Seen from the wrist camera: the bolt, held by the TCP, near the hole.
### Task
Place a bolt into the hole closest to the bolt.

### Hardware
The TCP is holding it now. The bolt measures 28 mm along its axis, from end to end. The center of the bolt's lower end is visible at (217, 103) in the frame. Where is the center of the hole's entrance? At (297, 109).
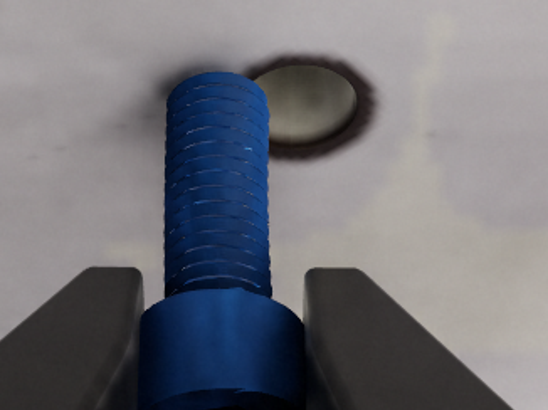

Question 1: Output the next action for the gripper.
Swing the bolt's rear end 6 degrees nearer to the camera, pivoting on its leading end. Shift the bolt 6.1 mm to the right and 2.0 mm further from the camera. Then guide it straight in.

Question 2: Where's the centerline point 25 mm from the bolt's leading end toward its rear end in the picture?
(221, 395)

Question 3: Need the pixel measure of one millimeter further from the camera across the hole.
8.7

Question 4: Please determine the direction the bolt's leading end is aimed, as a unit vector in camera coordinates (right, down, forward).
[-0.01, -0.81, 0.58]

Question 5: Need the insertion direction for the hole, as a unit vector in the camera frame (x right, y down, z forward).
[0.01, -0.75, 0.66]

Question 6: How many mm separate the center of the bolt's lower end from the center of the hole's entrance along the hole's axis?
1.2 mm

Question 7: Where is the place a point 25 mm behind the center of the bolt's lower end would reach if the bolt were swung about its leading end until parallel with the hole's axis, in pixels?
(214, 377)

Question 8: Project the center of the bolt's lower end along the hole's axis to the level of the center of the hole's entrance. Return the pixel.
(217, 91)

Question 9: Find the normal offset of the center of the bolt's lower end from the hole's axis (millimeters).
6.4 mm
